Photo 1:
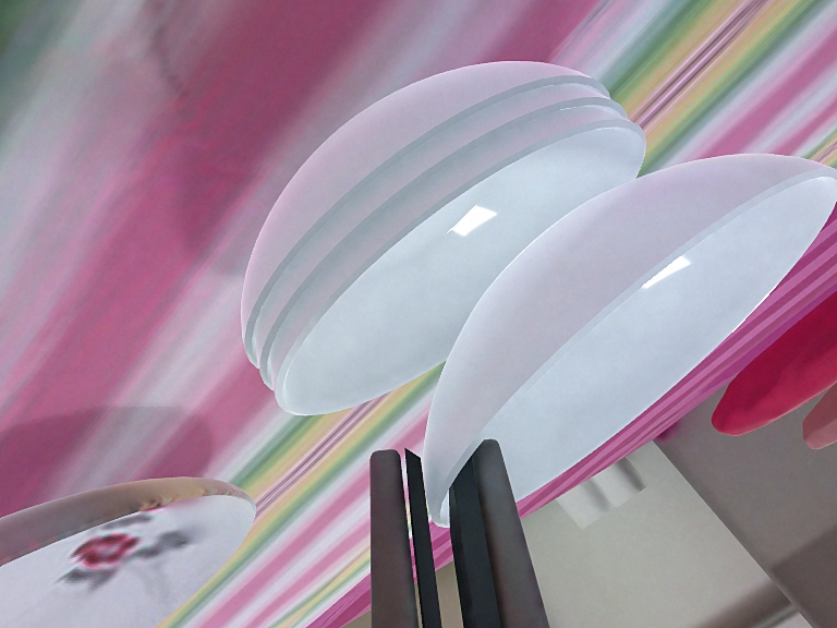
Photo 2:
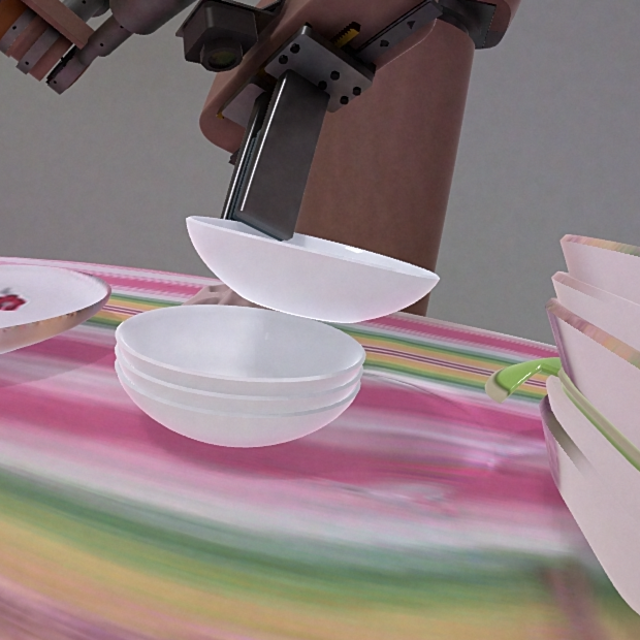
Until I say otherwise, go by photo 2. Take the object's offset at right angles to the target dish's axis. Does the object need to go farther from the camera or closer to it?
Closer to the camera, by 1.6 mm.
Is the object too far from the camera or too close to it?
Too far from the camera, by 1.6 mm.
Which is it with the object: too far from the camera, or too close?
Too far from the camera, 1.6 mm.
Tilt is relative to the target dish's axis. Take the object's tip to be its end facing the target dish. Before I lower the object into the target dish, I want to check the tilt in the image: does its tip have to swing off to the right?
Yes
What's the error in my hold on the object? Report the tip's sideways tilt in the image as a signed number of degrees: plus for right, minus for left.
-5°
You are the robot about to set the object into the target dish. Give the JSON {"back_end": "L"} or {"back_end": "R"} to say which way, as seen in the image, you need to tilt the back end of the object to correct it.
{"back_end": "L"}
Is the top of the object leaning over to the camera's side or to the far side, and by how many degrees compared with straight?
To the far side, 2 degrees.
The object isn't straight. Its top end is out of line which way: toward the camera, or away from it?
away
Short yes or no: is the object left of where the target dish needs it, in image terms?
No
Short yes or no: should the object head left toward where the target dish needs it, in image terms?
Yes
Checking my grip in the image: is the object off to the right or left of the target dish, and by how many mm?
Right, 16.7 mm
